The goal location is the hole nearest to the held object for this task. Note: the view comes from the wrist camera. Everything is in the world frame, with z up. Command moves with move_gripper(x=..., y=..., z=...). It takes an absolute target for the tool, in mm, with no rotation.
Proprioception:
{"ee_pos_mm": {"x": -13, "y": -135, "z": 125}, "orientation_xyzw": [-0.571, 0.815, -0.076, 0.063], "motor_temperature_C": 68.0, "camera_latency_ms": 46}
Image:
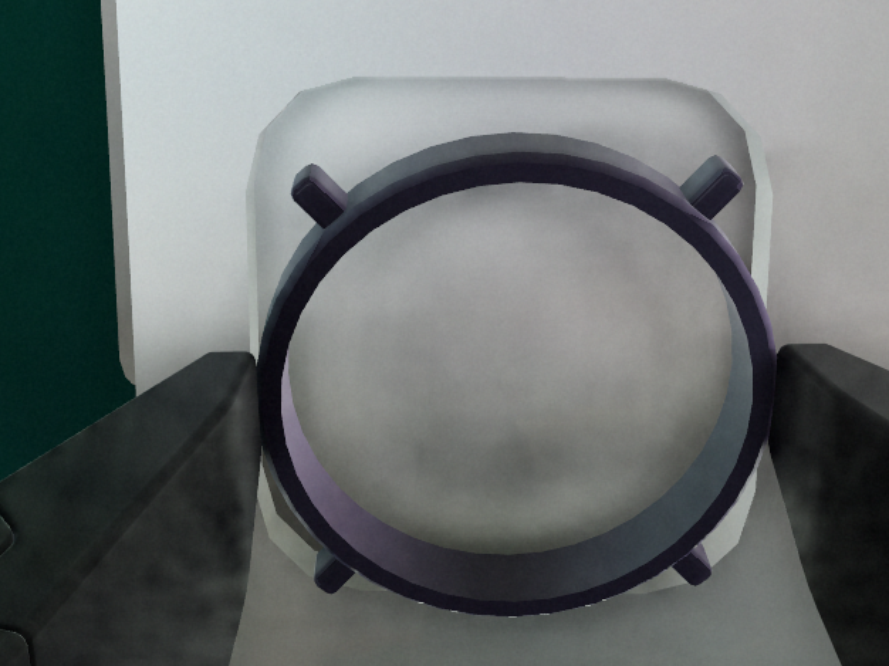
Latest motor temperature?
68.0 C

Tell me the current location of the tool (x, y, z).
{"x": -13, "y": -135, "z": 125}
